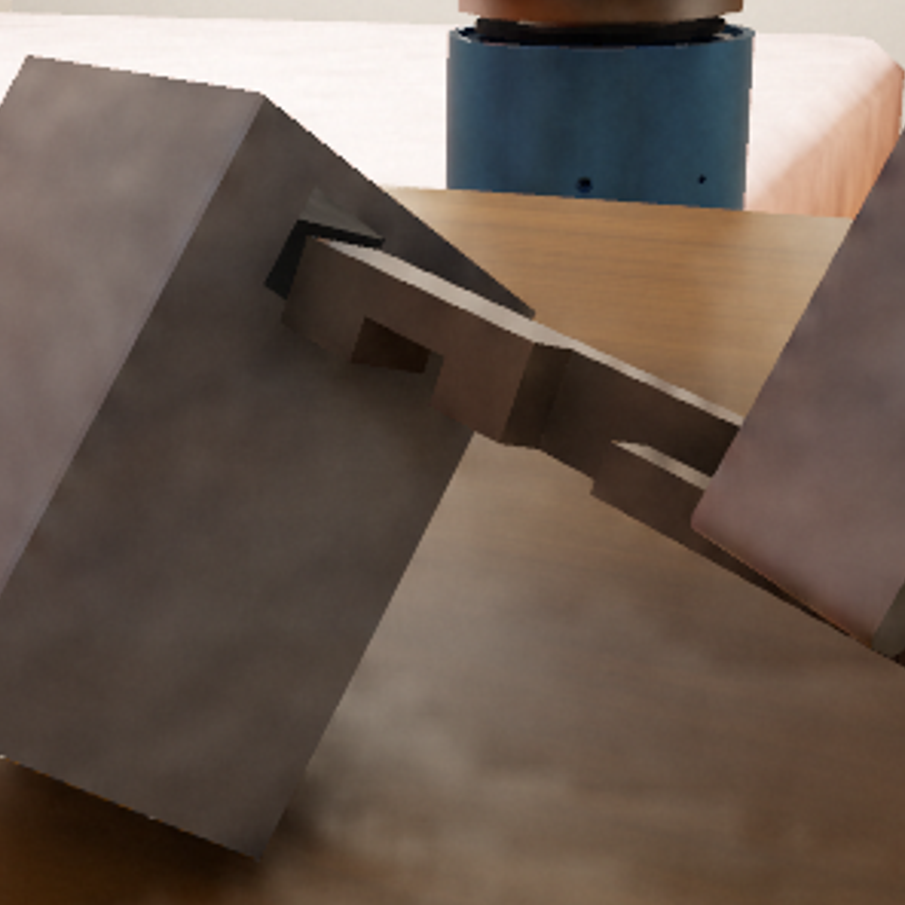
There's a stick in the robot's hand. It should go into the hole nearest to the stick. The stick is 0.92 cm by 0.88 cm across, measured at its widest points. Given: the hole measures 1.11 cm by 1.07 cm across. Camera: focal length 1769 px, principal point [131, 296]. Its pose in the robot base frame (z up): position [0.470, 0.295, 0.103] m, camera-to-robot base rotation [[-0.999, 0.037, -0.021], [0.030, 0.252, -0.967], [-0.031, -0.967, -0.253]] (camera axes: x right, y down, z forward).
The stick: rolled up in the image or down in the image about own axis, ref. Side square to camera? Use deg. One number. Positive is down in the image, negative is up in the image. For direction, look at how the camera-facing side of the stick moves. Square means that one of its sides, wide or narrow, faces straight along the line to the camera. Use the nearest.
12
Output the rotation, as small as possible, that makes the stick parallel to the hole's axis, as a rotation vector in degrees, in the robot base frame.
[5, 3, 4]
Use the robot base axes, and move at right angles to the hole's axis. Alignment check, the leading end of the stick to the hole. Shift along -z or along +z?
+z
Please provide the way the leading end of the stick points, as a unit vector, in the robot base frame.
[0.48, -0.87, 0.11]
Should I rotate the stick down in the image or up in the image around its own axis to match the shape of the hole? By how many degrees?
Up, 19 degrees
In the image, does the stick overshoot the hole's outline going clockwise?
No.
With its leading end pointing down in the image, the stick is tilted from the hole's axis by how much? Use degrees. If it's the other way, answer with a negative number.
-7
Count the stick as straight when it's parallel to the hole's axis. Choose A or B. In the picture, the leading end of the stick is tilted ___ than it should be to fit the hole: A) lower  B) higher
B
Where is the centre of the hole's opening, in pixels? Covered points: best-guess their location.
[325, 261]
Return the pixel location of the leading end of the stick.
[329, 286]
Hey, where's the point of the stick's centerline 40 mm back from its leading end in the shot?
[639, 441]
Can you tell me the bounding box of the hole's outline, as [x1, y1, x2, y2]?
[263, 186, 385, 335]
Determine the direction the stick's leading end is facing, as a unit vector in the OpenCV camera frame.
[-0.51, -0.31, 0.80]
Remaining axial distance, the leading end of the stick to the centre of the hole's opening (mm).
2.0 mm
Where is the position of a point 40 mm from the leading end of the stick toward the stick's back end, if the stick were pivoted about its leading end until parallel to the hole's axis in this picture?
[666, 383]
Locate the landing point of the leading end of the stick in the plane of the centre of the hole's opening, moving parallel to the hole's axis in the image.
[316, 282]
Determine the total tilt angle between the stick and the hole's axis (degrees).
7 degrees
